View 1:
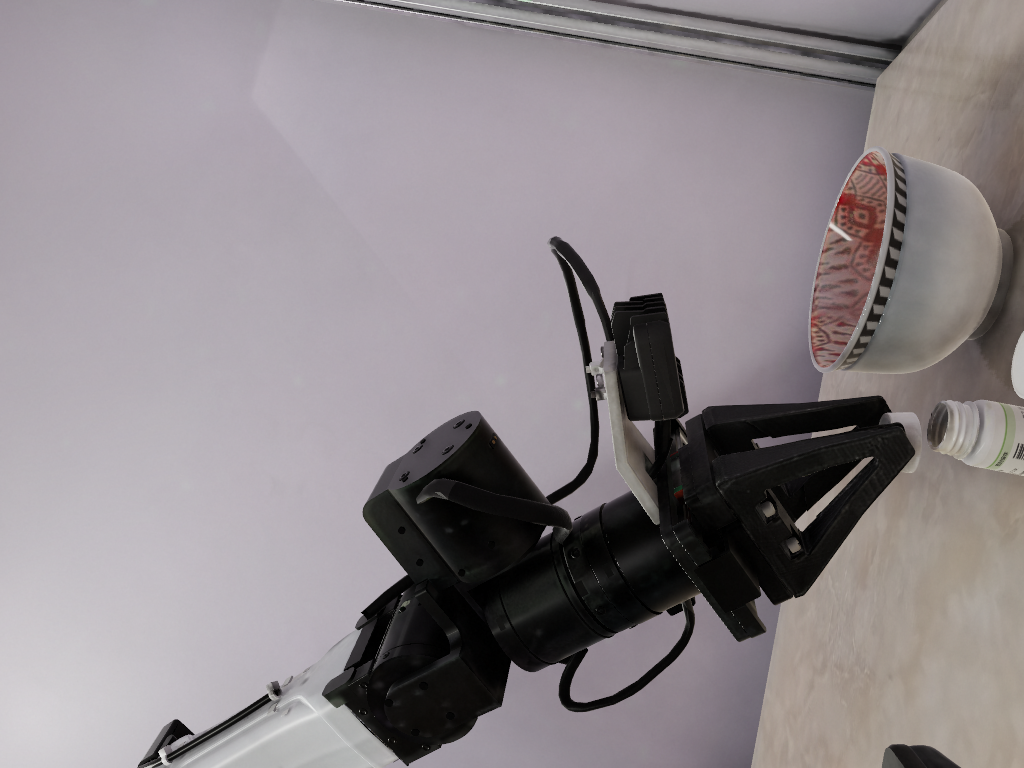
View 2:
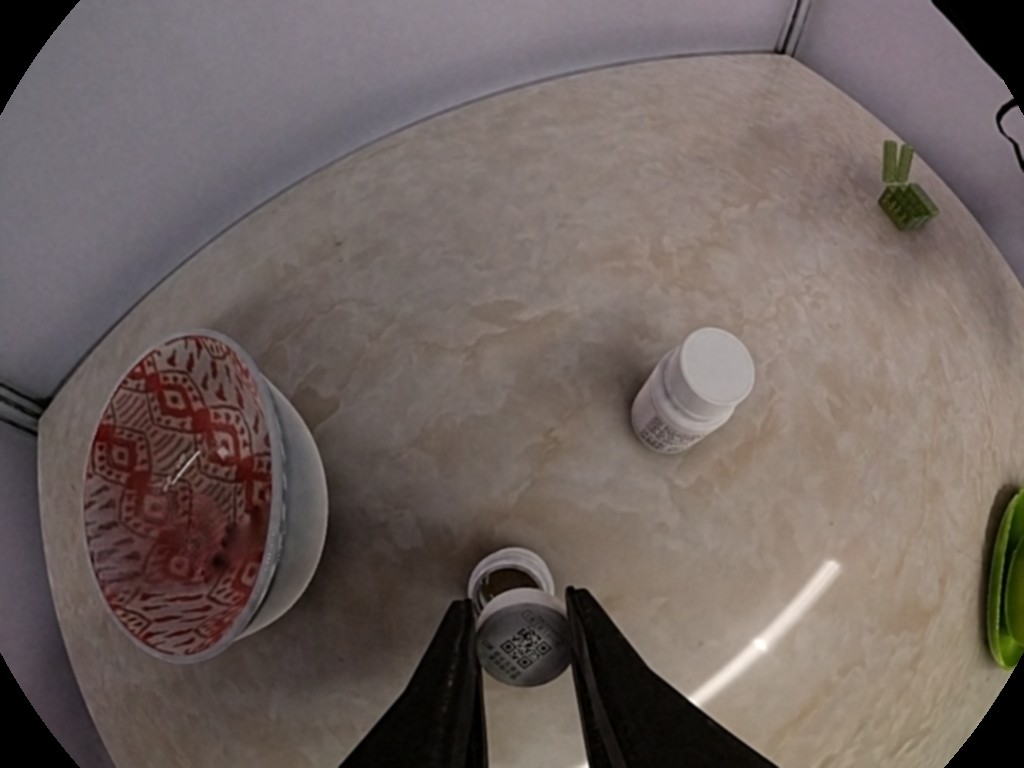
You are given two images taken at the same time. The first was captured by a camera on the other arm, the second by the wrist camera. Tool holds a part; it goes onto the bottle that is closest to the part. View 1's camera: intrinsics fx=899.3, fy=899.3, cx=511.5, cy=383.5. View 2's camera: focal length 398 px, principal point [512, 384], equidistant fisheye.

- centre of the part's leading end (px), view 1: [912, 442]
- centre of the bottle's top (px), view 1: [937, 425]
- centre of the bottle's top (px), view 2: [508, 599]
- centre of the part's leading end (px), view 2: [525, 631]
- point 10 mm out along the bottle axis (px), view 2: [506, 604]
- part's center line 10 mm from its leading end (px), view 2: [525, 645]
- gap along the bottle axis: 9.4 mm
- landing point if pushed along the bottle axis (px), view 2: [525, 623]
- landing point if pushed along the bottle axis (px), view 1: [933, 446]

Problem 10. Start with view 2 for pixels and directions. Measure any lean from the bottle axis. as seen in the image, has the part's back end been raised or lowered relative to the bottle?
it's been lowered.

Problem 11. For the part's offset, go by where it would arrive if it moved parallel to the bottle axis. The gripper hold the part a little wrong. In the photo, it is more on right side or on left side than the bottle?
Right side

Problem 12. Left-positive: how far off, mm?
-5.1 mm

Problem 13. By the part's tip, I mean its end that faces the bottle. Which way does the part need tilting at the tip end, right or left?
Right

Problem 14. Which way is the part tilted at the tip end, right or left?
Left

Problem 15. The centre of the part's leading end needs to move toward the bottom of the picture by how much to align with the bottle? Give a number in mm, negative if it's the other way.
-7.8

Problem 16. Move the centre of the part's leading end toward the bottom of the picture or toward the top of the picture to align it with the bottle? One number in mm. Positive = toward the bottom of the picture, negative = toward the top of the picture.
-7.8

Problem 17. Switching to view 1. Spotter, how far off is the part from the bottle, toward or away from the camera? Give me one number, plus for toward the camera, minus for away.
+0.7 mm

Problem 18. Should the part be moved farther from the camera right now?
Yes
